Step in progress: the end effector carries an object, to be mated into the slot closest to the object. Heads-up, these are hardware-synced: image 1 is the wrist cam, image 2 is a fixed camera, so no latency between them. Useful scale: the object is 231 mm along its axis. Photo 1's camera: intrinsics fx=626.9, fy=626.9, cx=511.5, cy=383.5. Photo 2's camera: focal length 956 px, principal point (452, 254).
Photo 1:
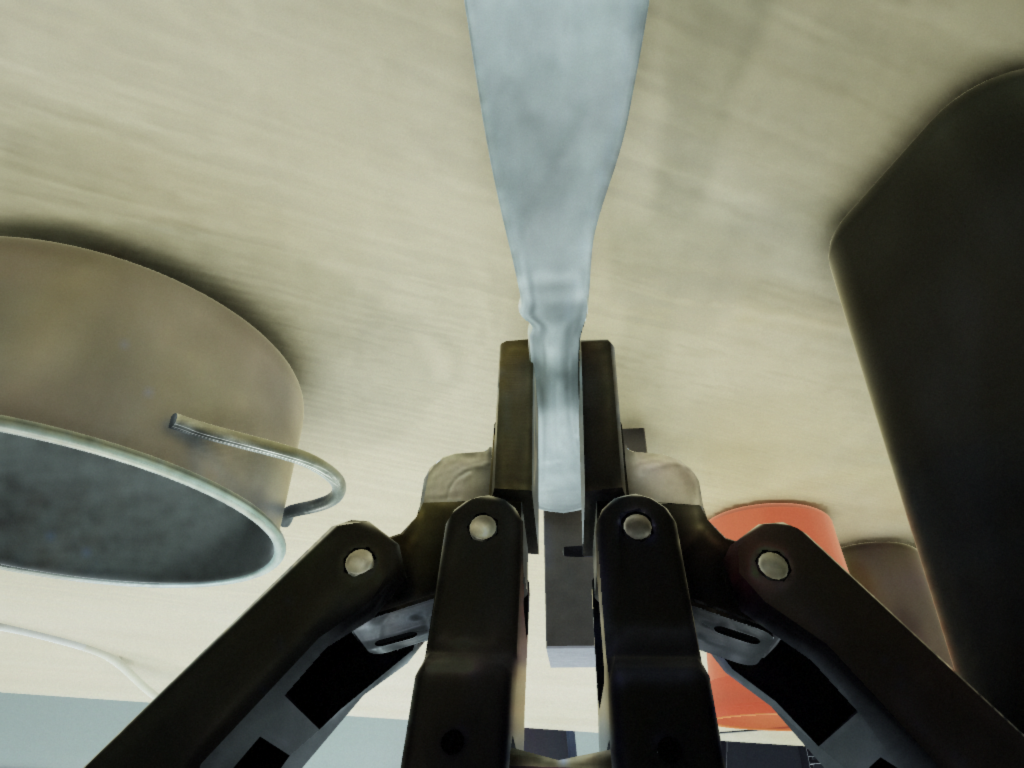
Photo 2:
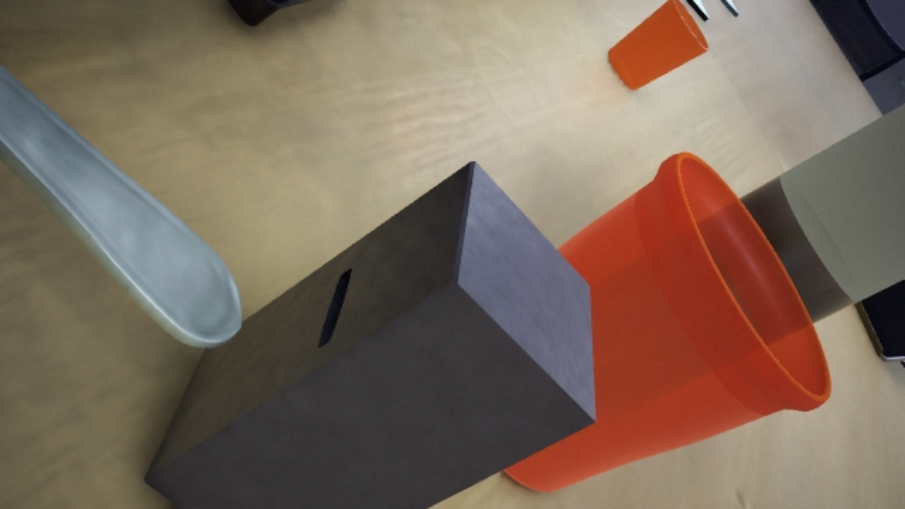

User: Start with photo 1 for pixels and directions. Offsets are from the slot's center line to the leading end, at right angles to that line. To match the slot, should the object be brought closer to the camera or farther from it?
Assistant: Closer

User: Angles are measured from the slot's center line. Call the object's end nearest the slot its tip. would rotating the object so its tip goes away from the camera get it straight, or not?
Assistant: no

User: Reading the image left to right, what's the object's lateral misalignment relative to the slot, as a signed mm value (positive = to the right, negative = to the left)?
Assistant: -10 mm

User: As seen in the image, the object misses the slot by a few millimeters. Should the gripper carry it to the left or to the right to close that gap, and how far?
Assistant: To the right, 10 mm
